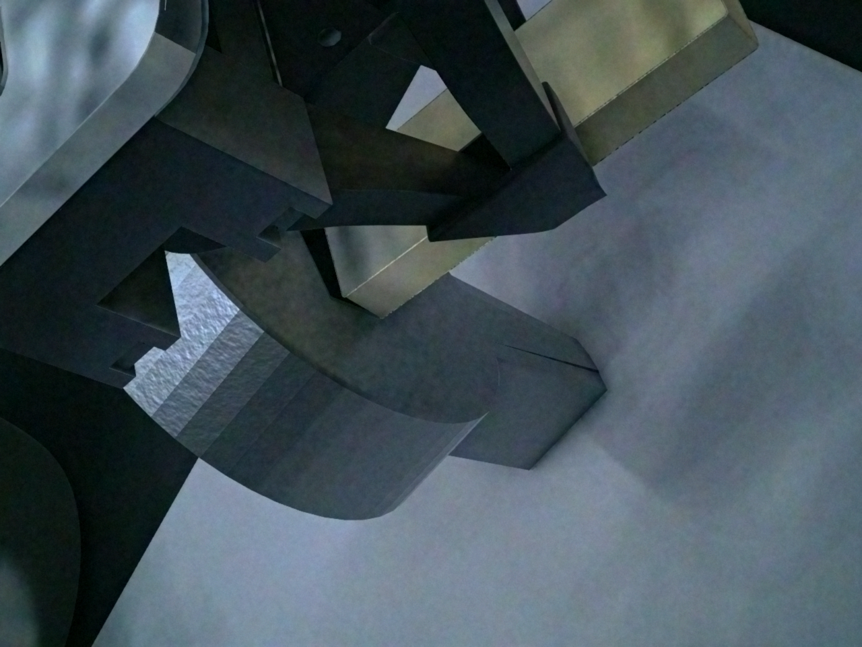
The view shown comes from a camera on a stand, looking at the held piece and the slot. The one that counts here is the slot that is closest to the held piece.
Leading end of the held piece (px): (347, 257)
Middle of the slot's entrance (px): (331, 256)
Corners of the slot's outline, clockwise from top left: (285, 200), (331, 219), (378, 314), (330, 296)
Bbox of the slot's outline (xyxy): [285, 200, 378, 314]
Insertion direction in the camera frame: [-0.62, 0.69, 0.38]
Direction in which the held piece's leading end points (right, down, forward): [-0.75, 0.54, 0.38]
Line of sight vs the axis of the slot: 67.4°
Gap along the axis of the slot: 0.3 cm
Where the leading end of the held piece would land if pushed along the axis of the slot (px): (337, 268)

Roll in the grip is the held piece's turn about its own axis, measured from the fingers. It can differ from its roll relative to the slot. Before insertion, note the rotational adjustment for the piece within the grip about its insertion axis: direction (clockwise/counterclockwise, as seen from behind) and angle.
Counterclockwise, 2.2°

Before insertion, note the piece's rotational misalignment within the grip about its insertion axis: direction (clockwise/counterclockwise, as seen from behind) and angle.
Clockwise, 2.2°

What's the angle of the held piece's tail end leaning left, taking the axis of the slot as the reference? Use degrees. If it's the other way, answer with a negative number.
-11.3

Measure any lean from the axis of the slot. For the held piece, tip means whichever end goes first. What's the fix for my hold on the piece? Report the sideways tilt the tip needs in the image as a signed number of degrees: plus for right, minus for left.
11.3°

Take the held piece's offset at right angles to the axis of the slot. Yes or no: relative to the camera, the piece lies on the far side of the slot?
No

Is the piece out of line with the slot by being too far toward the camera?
Yes

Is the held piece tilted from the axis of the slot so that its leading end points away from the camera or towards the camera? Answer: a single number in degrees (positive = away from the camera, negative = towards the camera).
1.9

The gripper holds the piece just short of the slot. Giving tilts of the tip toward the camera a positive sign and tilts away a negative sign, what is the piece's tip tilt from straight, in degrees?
-1.9°
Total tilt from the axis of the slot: 11.4°
